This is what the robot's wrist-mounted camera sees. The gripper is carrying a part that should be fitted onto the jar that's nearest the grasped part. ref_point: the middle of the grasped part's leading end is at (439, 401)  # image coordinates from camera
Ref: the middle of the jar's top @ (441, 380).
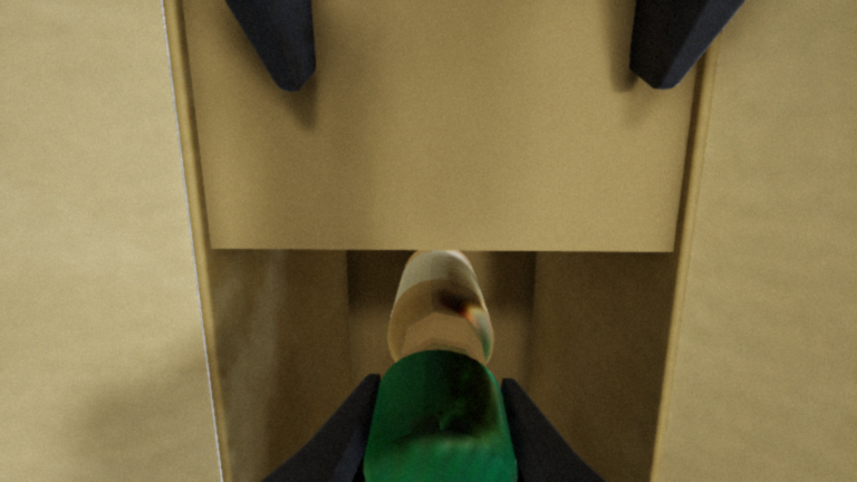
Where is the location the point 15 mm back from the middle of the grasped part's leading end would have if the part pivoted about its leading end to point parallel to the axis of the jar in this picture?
(439, 442)
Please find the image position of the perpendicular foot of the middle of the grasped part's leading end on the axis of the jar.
(440, 407)
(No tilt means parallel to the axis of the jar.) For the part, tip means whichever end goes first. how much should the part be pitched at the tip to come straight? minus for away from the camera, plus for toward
-8°
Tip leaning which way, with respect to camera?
Toward the camera.
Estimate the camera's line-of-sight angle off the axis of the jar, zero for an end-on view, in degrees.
31°
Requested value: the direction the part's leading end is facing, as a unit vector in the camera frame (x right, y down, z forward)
[0.04, -0.35, 0.94]
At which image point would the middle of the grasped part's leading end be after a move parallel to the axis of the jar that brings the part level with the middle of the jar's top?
(440, 375)
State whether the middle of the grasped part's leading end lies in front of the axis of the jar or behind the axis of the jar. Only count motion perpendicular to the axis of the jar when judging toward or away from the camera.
In front
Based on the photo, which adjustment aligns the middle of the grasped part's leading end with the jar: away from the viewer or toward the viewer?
Away
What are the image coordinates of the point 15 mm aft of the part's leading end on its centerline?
(438, 450)
